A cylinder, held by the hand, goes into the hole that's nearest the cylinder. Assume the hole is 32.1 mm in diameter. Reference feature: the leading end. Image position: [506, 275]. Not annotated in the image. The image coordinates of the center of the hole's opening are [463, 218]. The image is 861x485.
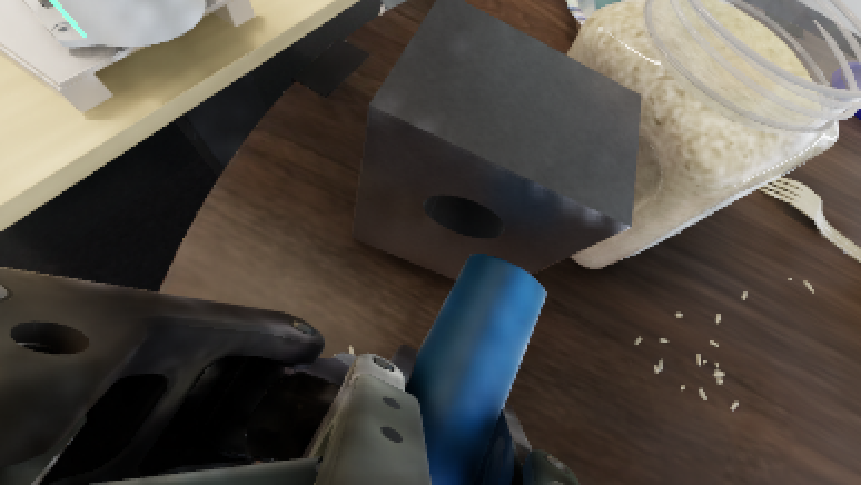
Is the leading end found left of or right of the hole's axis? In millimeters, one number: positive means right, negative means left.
21.5

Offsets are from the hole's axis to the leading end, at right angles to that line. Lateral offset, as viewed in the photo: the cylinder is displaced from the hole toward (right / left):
Right

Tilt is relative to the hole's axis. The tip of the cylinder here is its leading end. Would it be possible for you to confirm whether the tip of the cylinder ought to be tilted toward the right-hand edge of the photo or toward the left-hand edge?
It ought to be tilted toward the left-hand edge.

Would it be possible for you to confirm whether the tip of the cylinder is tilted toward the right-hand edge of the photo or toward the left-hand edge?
It is tilted toward the right-hand edge.
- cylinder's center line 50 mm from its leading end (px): [435, 429]
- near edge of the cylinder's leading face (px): [513, 263]
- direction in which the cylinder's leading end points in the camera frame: [0.44, -0.74, 0.51]
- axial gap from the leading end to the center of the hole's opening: 15.1 mm
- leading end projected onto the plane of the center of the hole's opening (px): [516, 238]
